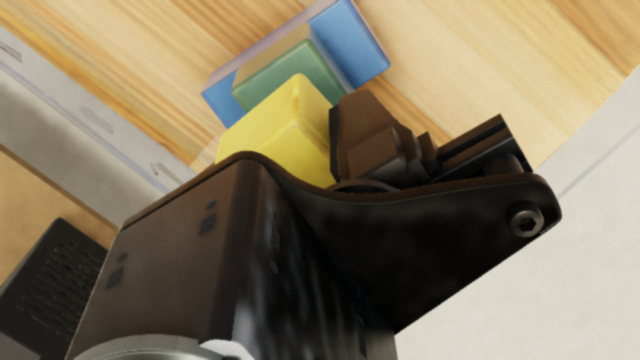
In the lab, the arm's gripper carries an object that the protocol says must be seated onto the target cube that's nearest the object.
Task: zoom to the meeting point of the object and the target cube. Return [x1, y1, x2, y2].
[190, 0, 480, 290]
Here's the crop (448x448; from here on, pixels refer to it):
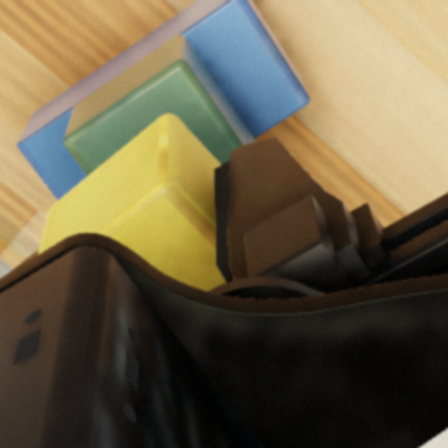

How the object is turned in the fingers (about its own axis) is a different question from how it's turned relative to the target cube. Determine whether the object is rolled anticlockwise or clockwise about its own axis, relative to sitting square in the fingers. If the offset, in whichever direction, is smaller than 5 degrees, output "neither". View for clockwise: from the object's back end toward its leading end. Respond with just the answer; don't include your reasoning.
anticlockwise

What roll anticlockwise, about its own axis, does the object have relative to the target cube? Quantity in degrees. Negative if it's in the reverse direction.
6.4

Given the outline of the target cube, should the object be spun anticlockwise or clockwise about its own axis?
clockwise

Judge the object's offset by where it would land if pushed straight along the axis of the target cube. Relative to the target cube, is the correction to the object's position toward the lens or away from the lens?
Toward the lens

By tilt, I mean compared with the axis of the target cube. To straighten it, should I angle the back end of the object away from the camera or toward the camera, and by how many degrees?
Toward the camera, 7.8 degrees

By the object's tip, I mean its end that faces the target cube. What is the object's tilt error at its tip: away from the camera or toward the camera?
The tip is off by 7.8° toward the camera.
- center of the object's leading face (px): (163, 219)
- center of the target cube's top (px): (165, 163)
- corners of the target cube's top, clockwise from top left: (59, 142), (182, 57), (269, 183), (149, 261)
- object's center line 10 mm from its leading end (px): (163, 246)
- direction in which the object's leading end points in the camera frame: [-0.02, -0.50, 0.87]
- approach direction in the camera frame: [-0.02, -0.38, 0.93]
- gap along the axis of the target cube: 27.3 mm
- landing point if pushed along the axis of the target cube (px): (164, 174)
